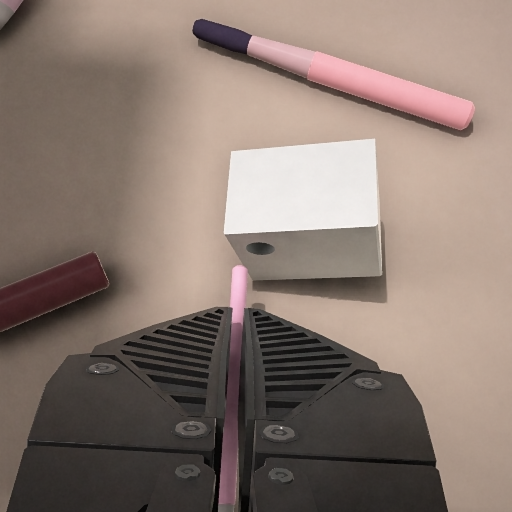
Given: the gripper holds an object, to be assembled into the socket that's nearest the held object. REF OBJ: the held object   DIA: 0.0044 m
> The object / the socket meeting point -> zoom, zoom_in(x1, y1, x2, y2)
zoom_in(180, 240, 330, 390)
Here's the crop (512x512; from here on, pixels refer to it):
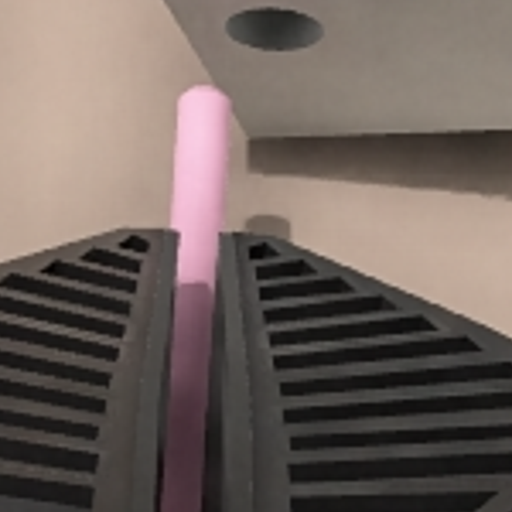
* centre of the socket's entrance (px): (274, 29)
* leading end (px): (205, 93)
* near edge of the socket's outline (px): (276, 8)
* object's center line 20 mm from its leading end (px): (192, 322)
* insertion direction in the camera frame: [0.06, -0.91, 0.41]
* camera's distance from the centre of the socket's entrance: 16.4 cm
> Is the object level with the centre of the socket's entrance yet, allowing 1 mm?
no
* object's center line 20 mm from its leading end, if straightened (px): (188, 322)
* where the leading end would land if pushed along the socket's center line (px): (209, 36)
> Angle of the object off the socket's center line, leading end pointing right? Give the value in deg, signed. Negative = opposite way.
-1
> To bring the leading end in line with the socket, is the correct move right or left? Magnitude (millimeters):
5.4 mm right
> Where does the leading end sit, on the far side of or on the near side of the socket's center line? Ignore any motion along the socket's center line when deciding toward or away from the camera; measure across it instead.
far side
